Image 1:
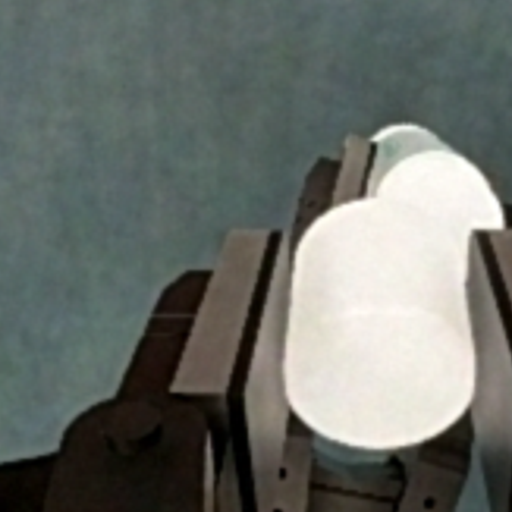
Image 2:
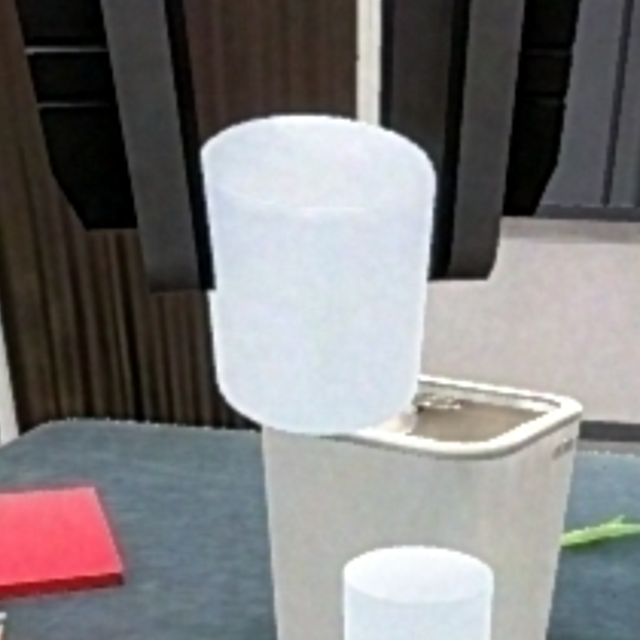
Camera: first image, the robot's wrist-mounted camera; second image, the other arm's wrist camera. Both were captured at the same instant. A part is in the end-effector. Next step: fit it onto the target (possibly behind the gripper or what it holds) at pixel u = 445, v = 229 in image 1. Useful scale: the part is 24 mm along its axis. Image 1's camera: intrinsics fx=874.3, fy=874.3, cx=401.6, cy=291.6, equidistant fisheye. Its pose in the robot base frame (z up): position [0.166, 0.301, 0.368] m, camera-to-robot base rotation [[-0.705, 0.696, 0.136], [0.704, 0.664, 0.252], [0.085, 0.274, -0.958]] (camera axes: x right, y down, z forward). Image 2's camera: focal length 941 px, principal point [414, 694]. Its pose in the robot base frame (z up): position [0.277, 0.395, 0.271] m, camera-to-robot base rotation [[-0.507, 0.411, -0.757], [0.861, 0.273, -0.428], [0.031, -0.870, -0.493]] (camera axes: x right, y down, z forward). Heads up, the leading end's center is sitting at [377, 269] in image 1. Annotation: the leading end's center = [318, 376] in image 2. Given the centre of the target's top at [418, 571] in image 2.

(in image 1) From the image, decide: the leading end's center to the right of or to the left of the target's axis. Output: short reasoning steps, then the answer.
Leading end at [377, 269], target at [445, 229]
Gap along the axis ≈ 25.7 mm
Pushed straight on, it lands at [369, 231]
Its miss has a component of 76.9 px left
Scale that way ≈ 5.85 px/mm
Offset = 76.9 / 5.85 = 13.1 mm
Answer: left
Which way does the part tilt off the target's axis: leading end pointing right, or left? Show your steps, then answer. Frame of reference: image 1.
Leading end at [377, 269]
20 mm back along its center line: [379, 363]
If it were straight, that would be at [387, 311]
The difference has a component of 7.6 px left
At about 8.23 px/mm, that's 7.6 / 8.23 = 0.9 mm
Its tail end leans asin(0.9 / 20) = 3° that way, so its leading end points right
Answer: right
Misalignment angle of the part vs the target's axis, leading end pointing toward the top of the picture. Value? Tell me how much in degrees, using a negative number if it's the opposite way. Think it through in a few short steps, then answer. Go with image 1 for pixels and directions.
Leading end at [377, 269]
20 mm back along its center line: [379, 363]
If it were straight, that would be at [387, 311]
The difference has a component of 55.6 px toward the bottom of the picture
At about 7.8 px/mm, that's 55.6 / 7.8 = 7.1 mm
Its tail end leans asin(7.1 / 20) = 21° that way, so its leading end points toward the top of the picture
Answer: 21
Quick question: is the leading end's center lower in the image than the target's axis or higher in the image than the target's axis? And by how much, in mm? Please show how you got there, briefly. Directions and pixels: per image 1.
Leading end at [377, 269], target at [445, 229]
Gap along the axis ≈ 25.7 mm
Pushed straight on, it lands at [369, 231]
Its miss has a component of 0.9 px toward the bottom of the picture
Scale that way ≈ 5.74 px/mm
Offset = 0.9 / 5.74 = 0.2 mm
Answer: lower, 0.2 mm
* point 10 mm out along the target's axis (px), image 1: [454, 242]
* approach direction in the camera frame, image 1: [-0.09, -0.27, 0.96]
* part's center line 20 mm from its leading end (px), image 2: [317, 200]
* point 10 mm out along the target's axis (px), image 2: [421, 499]
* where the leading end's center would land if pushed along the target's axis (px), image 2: [322, 578]
